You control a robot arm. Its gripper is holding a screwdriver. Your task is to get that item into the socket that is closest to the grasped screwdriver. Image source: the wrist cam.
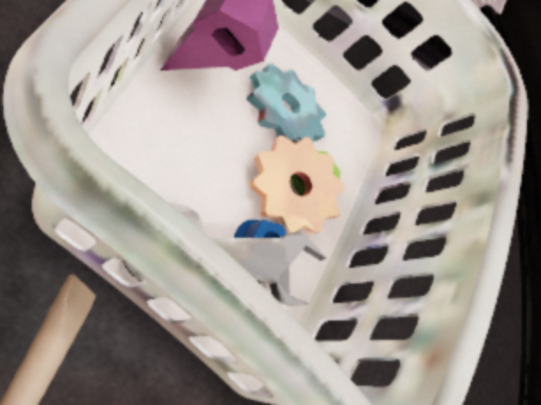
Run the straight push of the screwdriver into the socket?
Not yet. Swing the screwdriver's back end 2 degrees left and 5 degrees away from the camera, pivoting on its leading end. Twist it 5 degrees counterclockwise, as seen from its back end. Shift the screwdriver 4.0 mm right and 3.7 mm toward the camera. Then guide it straight in.
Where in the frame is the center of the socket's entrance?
[228, 41]
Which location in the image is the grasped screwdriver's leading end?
[83, 284]
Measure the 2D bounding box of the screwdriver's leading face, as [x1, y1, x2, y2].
[68, 273, 97, 295]
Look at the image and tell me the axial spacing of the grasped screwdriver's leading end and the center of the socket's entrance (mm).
148.6 mm
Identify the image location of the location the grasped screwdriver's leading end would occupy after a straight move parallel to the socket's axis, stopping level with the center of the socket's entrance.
[218, 42]
